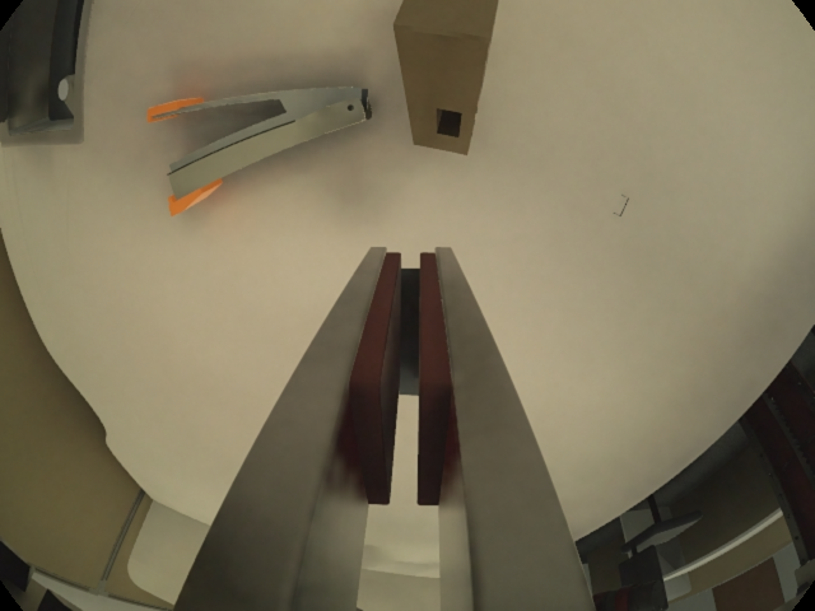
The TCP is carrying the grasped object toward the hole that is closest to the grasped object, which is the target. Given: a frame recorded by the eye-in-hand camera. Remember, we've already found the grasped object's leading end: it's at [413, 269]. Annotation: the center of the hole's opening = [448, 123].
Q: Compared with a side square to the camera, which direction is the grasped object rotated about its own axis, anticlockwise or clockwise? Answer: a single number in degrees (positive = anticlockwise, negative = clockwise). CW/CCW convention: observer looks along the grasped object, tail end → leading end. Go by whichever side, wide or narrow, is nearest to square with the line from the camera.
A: 8
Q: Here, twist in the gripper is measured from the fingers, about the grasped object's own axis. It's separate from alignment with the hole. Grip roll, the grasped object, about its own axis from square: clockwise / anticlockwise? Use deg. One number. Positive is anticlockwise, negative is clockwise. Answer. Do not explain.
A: 7
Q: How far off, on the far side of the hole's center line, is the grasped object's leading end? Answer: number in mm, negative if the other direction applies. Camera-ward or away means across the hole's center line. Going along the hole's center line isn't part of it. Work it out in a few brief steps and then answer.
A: Leading end at [413, 269], hole at [448, 123]
Gap along the axis ≈ 32.7 mm
Pushed straight in, it lands at [446, 133]
Its miss has a component of 9.6 px further from the camera
Scale that way ≈ 2.04 px/mm
Offset = 9.6 / 2.04 = 4.7 mm
Answer: 4.7
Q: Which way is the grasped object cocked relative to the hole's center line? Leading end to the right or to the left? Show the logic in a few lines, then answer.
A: Leading end at [413, 269]
20 mm back along its center line: [412, 361]
If it were straight, that would be at [391, 359]
The difference has a component of 20.9 px to the right
At about 4.62 px/mm, that's 20.9 / 4.62 = 4.5 mm
Its tail end leans asin(4.5 / 20) = 13° that way, so its leading end points to the left
Answer: Left
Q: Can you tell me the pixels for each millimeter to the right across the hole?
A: 4.6
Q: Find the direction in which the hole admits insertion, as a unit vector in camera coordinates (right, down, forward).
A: [0.23, -0.97, -0.04]
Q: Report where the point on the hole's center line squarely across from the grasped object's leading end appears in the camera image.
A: [413, 267]
